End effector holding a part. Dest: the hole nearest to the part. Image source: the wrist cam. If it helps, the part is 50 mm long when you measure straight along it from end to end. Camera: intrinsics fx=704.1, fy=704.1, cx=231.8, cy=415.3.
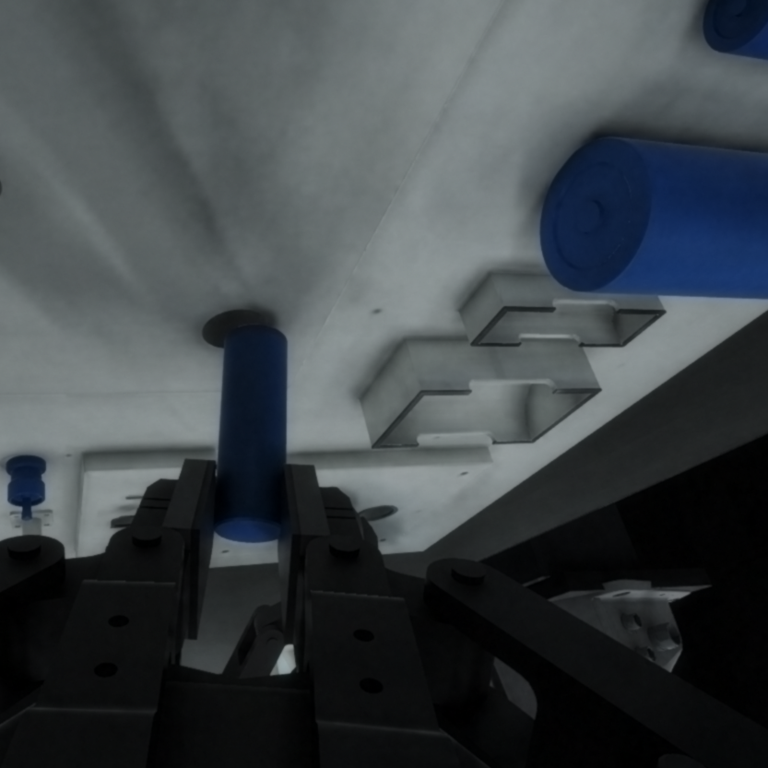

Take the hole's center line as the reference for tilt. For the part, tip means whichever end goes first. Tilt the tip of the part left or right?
Left

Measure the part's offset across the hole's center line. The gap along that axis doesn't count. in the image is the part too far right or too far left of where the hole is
too far right

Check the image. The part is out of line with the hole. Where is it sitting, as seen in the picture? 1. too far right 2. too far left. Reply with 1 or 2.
1
